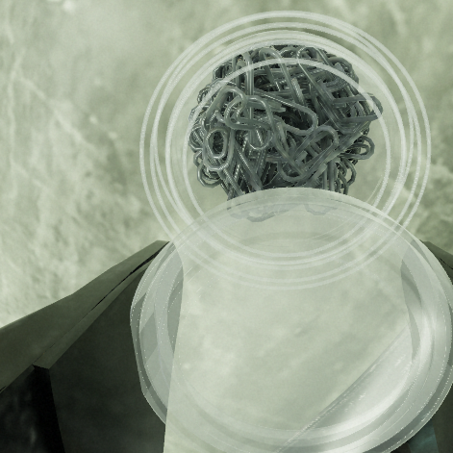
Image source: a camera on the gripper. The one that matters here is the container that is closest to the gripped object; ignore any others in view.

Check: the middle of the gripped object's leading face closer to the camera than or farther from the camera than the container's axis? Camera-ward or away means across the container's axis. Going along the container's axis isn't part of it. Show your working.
Leading end at (295, 336), container at (288, 167)
Gap along the axis ≈ 15.6 mm
Pushed straight on, it lands at (290, 289)
Its miss has a component of 121.0 px farther from the camera
Scale that way ≈ 4.17 px/mm
Offset = 121.0 / 4.17 = 29.0 mm
So: Farther
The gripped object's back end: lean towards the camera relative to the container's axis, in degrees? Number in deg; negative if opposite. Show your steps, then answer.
If it were straight, the gripped object would be seen about 45° from end-on
It's seen about 30° from end-on
Its back end leans 45 - 30 = 15° closer to the camera, so its leading end points farther from the camera
So: 15
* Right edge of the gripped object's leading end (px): (440, 313)
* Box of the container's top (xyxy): [165, 39, 408, 271]
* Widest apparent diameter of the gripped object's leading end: 292 px
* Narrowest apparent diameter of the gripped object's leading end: 253 px
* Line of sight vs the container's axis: 19°
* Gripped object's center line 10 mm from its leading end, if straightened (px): (300, 375)
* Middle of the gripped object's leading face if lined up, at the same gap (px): (293, 200)
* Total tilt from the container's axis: 15°
